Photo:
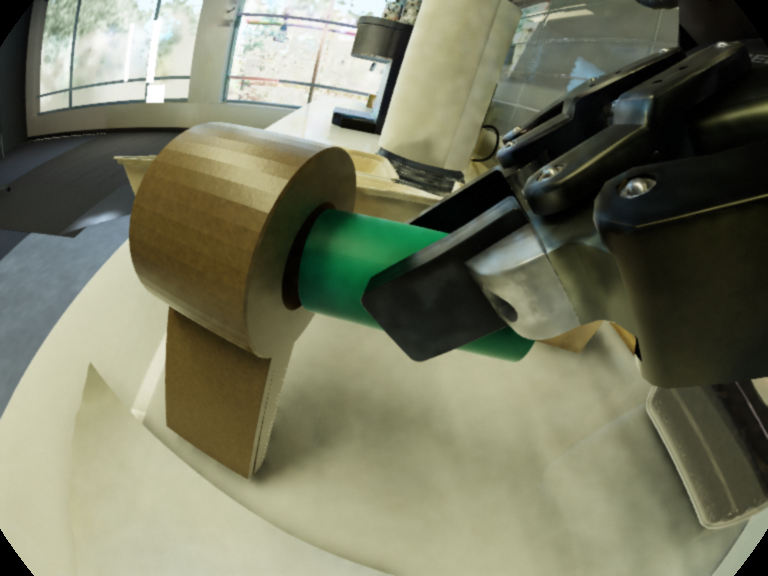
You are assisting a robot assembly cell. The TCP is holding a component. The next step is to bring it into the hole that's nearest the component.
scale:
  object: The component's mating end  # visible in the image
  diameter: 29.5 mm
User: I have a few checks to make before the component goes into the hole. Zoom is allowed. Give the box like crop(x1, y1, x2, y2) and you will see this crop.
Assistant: crop(210, 160, 410, 360)
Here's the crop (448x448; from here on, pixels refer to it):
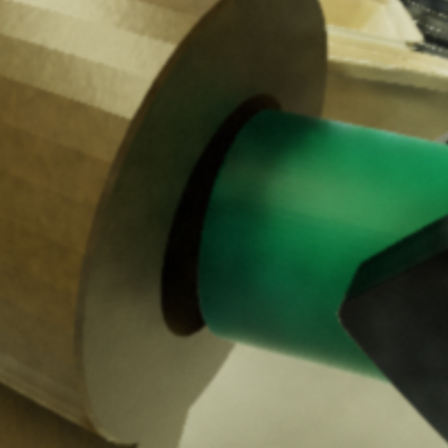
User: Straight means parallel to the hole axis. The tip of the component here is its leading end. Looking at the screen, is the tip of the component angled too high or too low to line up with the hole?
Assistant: Too low
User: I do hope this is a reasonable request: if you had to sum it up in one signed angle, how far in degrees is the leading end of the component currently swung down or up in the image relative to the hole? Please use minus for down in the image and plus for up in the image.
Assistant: -7°
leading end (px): x=246, y=223
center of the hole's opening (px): x=228, y=217
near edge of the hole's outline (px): x=180, y=198
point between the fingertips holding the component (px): x=433, y=286
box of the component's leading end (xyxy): [196, 108, 287, 337]
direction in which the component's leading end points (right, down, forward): [-0.97, -0.24, 0.11]
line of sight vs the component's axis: 71°
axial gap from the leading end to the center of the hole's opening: 2.6 mm
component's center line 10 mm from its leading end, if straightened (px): x=319, y=251
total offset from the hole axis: 0.0 mm
